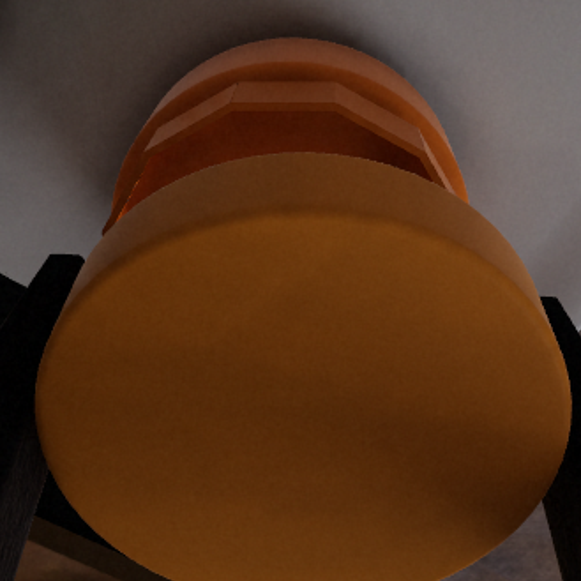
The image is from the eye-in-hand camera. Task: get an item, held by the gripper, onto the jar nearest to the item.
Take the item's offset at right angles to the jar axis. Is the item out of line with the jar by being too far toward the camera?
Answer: No
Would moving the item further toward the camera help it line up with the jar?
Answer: Yes
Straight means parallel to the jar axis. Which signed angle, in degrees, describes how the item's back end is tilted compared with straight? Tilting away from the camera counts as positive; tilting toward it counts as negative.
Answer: +5°
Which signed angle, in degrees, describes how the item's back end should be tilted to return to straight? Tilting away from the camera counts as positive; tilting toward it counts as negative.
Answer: -5°
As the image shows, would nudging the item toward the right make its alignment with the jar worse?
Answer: Yes
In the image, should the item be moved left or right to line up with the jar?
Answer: Left
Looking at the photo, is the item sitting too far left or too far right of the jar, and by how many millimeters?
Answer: Too far right, 4.2 mm
